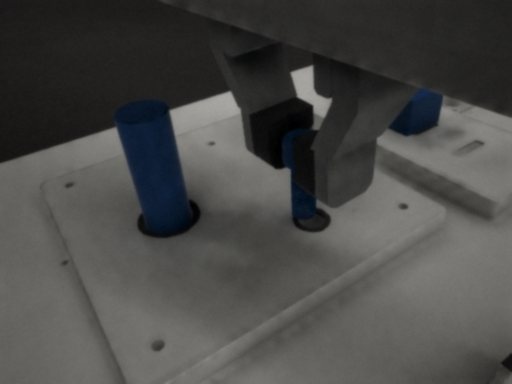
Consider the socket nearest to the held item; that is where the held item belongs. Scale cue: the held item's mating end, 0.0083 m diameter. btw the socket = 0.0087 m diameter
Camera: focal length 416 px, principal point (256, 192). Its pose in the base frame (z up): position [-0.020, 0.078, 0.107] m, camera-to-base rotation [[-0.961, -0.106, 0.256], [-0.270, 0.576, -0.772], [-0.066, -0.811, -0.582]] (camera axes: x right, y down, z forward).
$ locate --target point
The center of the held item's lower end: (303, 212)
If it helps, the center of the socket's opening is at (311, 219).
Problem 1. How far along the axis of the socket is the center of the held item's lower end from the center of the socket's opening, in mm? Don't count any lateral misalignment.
1.0 mm
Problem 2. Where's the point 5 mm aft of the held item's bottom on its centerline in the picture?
(303, 200)
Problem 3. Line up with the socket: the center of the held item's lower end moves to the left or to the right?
Right
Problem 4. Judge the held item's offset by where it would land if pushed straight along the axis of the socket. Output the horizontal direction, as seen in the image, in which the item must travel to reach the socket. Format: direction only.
right
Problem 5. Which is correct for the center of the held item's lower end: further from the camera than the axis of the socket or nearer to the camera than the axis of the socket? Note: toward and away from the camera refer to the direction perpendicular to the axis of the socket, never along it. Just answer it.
Further
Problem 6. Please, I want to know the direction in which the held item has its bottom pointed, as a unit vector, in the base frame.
[0.00, 0.00, -1.00]
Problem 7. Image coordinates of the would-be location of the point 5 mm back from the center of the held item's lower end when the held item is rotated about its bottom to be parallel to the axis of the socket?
(303, 200)
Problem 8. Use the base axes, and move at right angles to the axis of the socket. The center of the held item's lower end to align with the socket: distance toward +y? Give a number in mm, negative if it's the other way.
1.9
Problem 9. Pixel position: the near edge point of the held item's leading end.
(303, 220)
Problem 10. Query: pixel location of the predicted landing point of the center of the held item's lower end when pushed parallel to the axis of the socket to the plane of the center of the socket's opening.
(303, 214)
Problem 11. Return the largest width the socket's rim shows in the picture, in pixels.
27
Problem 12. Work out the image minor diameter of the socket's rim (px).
17
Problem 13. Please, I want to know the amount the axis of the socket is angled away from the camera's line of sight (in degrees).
50
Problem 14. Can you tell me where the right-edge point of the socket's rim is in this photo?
(324, 219)
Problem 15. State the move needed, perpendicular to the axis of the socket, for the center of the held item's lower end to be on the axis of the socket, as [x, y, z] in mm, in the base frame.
[-2.9, 1.9, 0.0]
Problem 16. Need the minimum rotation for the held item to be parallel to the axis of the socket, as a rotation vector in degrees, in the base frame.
[0, 0, 0]
